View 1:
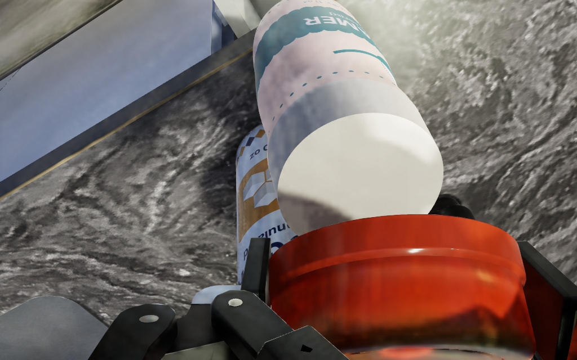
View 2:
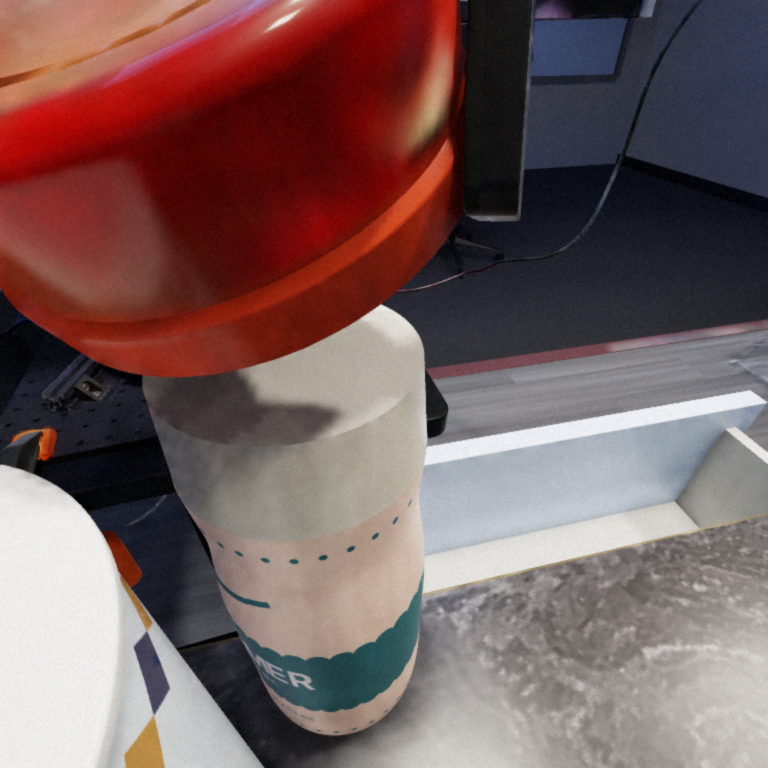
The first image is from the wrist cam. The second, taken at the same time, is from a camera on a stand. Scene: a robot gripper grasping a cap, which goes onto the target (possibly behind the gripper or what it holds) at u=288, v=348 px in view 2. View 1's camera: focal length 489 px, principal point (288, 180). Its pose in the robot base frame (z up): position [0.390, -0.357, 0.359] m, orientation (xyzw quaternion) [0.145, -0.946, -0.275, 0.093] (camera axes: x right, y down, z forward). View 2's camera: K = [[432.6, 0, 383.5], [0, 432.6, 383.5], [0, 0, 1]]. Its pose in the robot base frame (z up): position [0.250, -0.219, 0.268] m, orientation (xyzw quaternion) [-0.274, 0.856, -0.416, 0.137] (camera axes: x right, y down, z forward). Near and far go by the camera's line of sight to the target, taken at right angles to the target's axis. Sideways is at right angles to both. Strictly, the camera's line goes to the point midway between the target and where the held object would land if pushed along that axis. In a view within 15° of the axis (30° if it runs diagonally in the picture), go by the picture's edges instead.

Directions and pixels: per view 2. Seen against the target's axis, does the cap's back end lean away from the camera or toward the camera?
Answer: toward

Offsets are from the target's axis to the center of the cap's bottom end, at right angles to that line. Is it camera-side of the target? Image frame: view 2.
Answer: Yes.

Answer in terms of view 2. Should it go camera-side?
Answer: No.

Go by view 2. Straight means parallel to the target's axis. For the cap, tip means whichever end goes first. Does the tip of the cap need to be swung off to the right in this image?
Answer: No.

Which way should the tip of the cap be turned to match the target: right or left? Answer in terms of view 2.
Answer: Left

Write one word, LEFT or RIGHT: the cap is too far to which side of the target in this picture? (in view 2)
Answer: LEFT

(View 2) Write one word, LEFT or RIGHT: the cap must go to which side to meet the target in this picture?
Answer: RIGHT
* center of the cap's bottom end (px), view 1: (388, 266)
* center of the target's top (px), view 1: (361, 189)
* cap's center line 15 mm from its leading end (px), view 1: (394, 314)
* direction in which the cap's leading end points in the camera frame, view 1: [-0.01, -0.86, 0.52]
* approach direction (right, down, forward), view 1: [-0.10, -0.55, 0.83]
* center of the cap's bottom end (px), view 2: (250, 184)
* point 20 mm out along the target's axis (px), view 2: (274, 265)
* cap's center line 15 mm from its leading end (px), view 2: (199, 91)
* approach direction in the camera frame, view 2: [0.01, 0.79, 0.62]
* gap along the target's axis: 36.5 mm
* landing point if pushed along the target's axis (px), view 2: (283, 360)
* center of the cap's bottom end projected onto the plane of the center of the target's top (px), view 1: (362, 199)

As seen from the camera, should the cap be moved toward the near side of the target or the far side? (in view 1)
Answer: near

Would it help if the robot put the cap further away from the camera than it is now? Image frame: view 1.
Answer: No
